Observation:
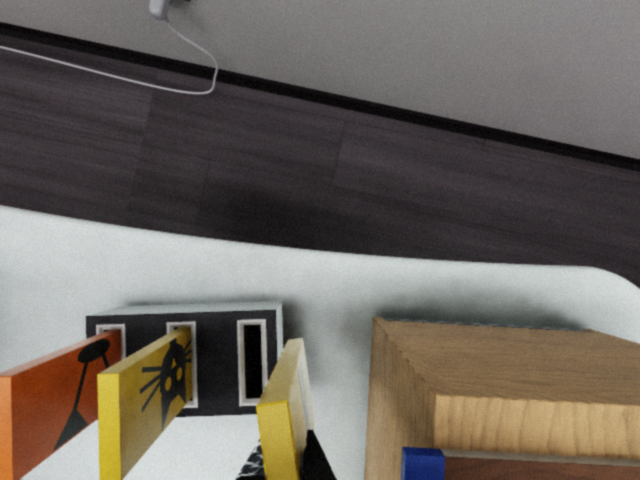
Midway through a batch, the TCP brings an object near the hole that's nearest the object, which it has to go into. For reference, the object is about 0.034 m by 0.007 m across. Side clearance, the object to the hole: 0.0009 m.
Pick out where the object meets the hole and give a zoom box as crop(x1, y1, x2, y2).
crop(180, 210, 450, 480)
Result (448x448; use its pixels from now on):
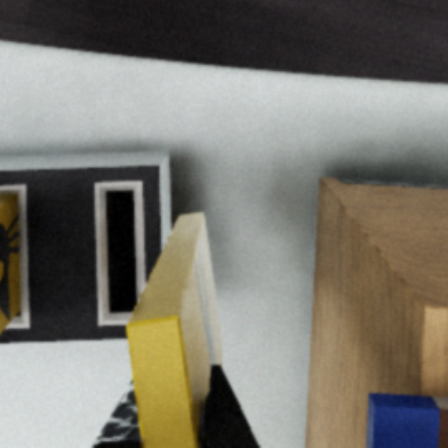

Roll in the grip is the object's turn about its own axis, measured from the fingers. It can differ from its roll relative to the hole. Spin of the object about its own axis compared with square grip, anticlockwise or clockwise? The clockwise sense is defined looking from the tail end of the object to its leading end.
anticlockwise

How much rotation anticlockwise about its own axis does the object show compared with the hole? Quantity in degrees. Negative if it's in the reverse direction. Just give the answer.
7

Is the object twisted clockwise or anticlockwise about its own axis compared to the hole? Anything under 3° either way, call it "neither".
anticlockwise

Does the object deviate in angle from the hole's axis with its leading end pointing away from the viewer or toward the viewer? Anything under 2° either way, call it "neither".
away

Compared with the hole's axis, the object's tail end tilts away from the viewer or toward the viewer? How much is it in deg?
toward, 5°
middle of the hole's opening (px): (120, 253)
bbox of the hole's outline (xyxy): [100, 187, 140, 319]
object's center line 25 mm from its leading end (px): (196, 304)
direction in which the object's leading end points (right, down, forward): [-0.01, 0.10, 0.99]
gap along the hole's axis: 16.0 mm
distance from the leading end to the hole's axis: 24.0 mm
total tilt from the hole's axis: 5°
